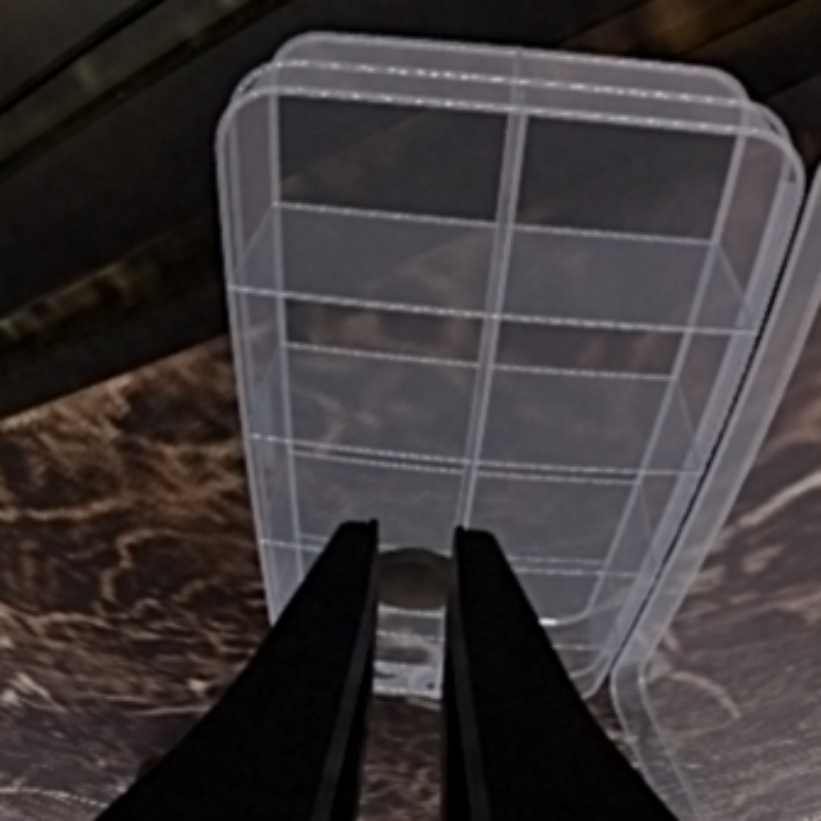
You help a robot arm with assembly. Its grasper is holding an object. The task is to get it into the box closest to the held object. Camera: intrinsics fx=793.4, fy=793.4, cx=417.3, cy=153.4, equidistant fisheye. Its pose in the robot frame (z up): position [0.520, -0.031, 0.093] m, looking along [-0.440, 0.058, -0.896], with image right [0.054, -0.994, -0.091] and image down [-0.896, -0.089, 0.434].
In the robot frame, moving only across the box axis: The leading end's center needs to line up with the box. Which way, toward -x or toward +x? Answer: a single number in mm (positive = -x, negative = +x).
2.4
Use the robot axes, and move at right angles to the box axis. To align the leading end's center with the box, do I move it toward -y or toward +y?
+y
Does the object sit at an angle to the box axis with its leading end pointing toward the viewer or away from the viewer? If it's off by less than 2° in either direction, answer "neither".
neither
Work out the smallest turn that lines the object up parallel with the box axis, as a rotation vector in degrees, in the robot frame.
[-1, 0, 0]
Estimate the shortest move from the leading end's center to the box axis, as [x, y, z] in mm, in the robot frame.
[-2.4, 8.9, 0.0]
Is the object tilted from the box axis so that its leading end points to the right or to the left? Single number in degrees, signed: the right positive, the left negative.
-1.5
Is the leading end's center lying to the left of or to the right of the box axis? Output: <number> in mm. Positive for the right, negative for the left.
8.7
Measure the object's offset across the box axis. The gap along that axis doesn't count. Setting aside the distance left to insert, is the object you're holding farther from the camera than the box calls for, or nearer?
Nearer
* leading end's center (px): (414, 565)
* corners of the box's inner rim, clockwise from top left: (249, 436), (472, 463), (456, 564), (262, 539)
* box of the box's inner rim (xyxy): [249, 436, 472, 564]
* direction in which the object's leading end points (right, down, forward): [0.07, -0.44, 0.89]
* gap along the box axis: 10.9 mm
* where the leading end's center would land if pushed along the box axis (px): (422, 503)
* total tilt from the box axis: 1.5°
